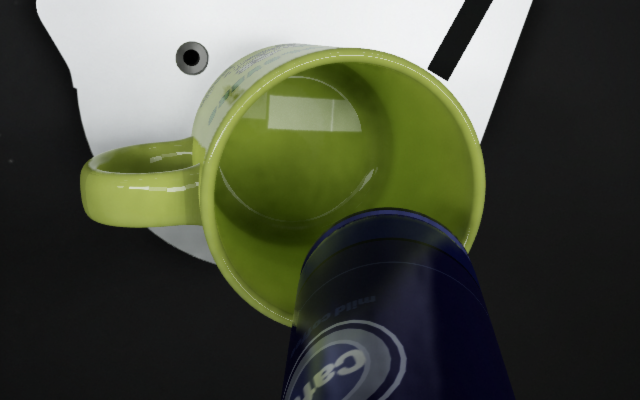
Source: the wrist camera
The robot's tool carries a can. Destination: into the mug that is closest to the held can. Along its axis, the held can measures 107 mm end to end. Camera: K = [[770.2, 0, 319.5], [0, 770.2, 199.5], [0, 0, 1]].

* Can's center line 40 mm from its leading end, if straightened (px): [435, 343]
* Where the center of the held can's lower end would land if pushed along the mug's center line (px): [376, 275]

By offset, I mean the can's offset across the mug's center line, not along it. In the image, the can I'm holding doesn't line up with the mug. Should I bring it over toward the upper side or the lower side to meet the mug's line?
upper
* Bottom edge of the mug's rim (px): [348, 325]
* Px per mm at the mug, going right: 3.4
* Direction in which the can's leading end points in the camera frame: [0.04, -0.37, 0.93]

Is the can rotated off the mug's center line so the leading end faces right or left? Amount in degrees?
Right, 14 degrees

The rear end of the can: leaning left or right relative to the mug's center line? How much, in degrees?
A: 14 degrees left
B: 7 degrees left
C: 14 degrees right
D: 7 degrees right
A
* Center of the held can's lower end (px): [386, 287]
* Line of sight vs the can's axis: 28 degrees

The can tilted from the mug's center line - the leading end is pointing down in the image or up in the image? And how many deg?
Up, 8 degrees

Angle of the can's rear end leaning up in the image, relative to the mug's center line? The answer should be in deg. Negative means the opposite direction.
-8
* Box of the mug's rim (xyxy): [213, 61, 476, 324]
